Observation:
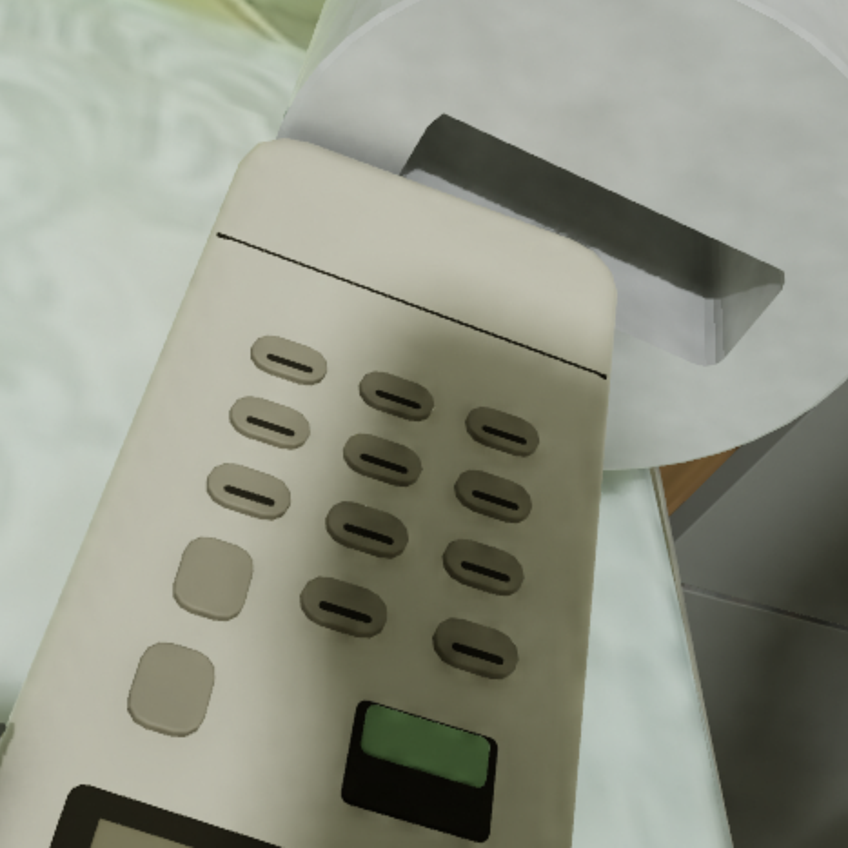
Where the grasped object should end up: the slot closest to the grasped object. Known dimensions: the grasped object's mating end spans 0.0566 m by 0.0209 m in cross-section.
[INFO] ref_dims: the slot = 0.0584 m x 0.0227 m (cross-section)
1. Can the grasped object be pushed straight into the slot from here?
Not yet. Twist the grasped object 6° clockwise, as seen from its rear end. Move the grasped object 0.024 m right. Then push it straight in.
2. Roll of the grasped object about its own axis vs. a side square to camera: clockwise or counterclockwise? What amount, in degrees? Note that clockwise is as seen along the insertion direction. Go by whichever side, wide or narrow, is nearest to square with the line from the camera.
Clockwise, 9°
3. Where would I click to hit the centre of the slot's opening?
(581, 247)
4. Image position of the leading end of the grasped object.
(420, 233)
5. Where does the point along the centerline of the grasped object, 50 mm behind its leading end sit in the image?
(359, 491)
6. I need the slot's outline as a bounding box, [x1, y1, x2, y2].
[372, 109, 793, 372]
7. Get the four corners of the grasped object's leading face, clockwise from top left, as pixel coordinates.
(281, 125), (601, 242), (550, 333), (245, 224)
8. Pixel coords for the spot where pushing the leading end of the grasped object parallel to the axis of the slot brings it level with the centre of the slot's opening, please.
(422, 226)
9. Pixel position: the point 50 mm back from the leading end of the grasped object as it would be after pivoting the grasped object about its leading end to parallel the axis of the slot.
(367, 489)
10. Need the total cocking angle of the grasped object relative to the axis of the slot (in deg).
1°
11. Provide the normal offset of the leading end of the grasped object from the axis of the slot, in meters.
0.024 m
